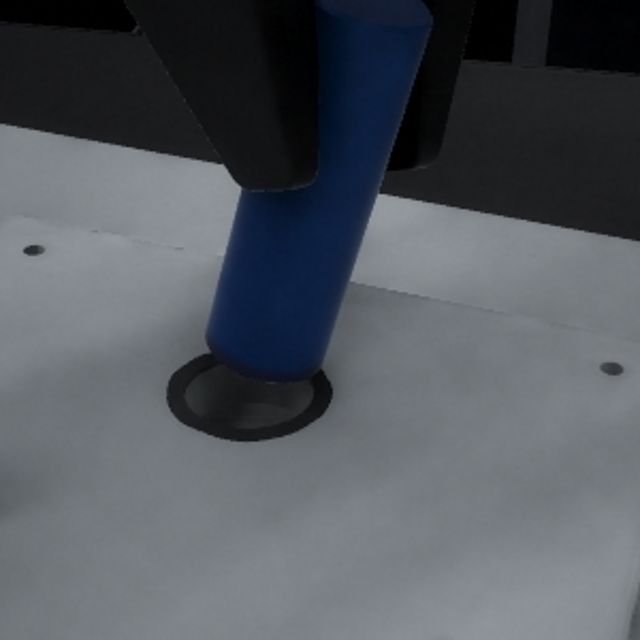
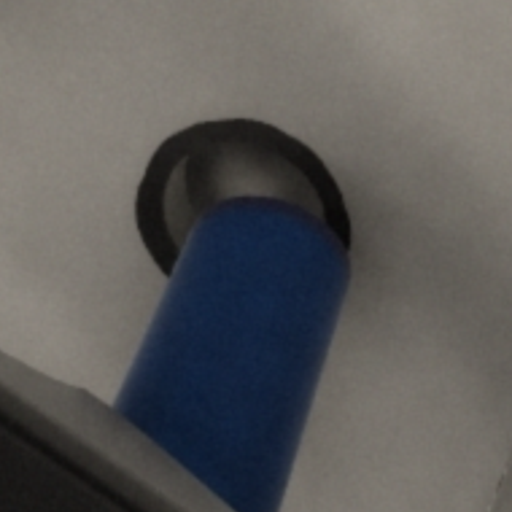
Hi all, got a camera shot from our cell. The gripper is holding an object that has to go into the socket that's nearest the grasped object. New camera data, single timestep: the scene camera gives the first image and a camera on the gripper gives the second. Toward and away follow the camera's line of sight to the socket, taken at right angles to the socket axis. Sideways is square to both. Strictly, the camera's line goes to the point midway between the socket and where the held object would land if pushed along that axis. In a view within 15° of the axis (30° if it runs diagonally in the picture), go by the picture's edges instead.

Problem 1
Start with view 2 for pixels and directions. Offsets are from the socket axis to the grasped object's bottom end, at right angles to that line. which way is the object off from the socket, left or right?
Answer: right
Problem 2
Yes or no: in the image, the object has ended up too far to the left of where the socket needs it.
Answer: No
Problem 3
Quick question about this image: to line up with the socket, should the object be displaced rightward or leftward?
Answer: It should be displaced leftward.
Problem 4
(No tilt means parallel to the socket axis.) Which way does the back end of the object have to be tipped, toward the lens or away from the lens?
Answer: Toward the lens
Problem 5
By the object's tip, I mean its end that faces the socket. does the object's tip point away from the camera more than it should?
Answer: no
